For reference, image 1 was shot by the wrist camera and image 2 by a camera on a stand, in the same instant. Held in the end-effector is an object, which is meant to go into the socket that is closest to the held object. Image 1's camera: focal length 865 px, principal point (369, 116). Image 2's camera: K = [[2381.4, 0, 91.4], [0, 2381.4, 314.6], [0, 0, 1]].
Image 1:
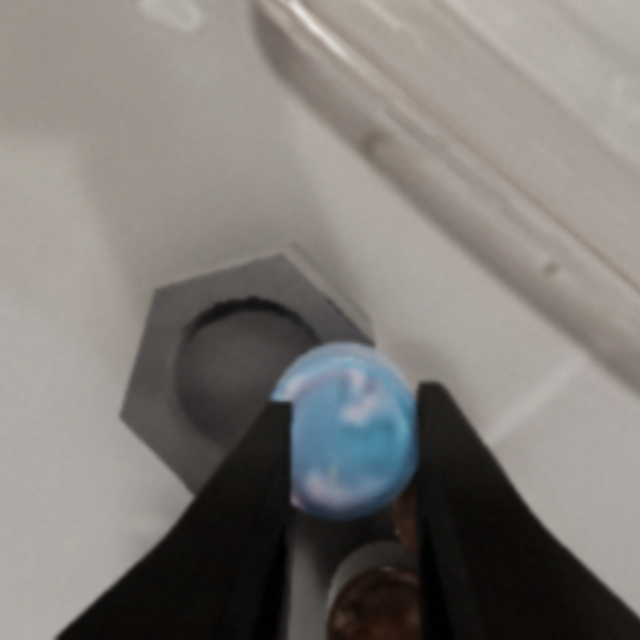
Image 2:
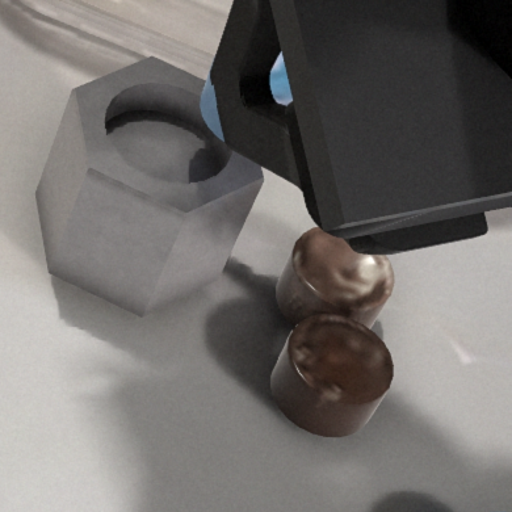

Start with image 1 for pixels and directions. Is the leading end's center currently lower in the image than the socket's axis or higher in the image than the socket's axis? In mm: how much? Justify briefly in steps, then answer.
Leading end at (343, 414), socket at (247, 381)
Gap along the axis ≈ 5.0 mm
Pushed straight in, it lands at (343, 405)
Its miss has a component of 23.7 px down in the image
Scale that way ≈ 7.33 px/mm
Offset = 23.7 / 7.33 = 3.2 mm
=> 3.2 mm lower
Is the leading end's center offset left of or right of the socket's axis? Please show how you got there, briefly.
Leading end at (343, 414), socket at (247, 381)
Gap along the axis ≈ 5.0 mm
Pushed straight in, it lands at (343, 405)
Its miss has a component of 96.3 px right
Scale that way ≈ 7.16 px/mm
Offset = 96.3 / 7.16 = 13.4 mm
=> Right
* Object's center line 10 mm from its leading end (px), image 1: (341, 434)
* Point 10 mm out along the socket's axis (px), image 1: (238, 398)
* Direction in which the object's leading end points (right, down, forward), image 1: [-0.01, 0.10, 1.00]
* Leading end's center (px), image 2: (251, 116)
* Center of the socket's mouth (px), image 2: (169, 132)
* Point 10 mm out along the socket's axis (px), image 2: (184, 93)
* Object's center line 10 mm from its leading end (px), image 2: (268, 77)
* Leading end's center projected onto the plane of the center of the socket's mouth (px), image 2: (243, 135)
